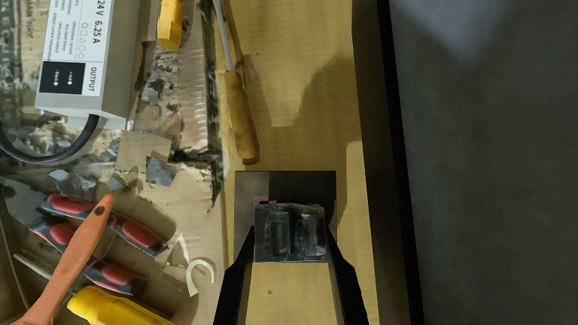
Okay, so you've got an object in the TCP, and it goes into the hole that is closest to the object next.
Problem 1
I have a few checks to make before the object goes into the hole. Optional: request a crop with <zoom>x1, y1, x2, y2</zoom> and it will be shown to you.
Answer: <zoom>240, 160, 350, 270</zoom>
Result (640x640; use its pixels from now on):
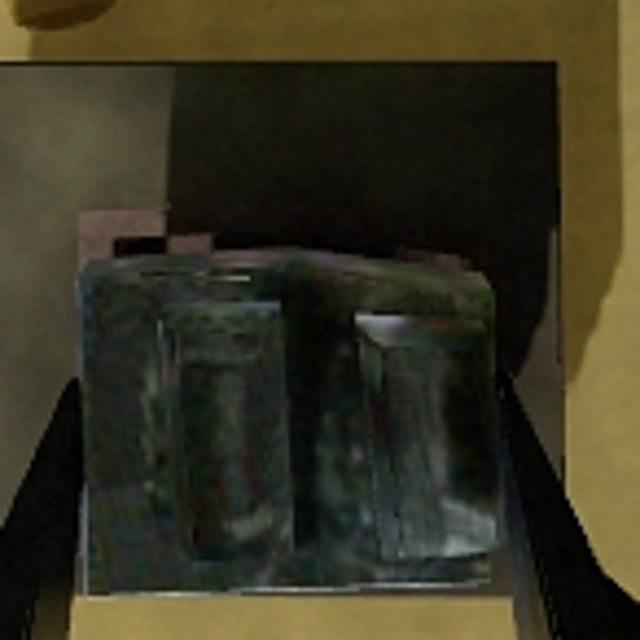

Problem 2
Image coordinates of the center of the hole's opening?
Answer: (290, 376)

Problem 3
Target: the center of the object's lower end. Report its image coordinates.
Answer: (288, 399)

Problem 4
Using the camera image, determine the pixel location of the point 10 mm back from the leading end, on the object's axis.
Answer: (287, 431)

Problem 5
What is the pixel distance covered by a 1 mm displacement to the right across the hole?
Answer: 6.7

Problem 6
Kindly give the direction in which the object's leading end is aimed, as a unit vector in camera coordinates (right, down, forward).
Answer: [0.01, -0.04, 1.00]

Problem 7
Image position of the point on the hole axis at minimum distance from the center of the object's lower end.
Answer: (289, 402)

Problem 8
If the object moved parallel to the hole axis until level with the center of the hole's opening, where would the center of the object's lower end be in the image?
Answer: (289, 374)

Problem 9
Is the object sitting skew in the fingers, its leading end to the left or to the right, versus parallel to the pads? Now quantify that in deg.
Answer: 0°

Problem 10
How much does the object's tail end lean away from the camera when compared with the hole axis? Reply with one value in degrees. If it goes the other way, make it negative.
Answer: +6

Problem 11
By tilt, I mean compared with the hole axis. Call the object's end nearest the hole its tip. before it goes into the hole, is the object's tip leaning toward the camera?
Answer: yes

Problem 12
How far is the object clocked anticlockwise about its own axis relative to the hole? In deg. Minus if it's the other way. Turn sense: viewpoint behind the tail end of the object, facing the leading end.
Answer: +1

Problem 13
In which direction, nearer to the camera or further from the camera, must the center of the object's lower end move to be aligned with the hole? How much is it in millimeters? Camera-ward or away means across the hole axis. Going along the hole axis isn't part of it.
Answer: 0.3 mm further
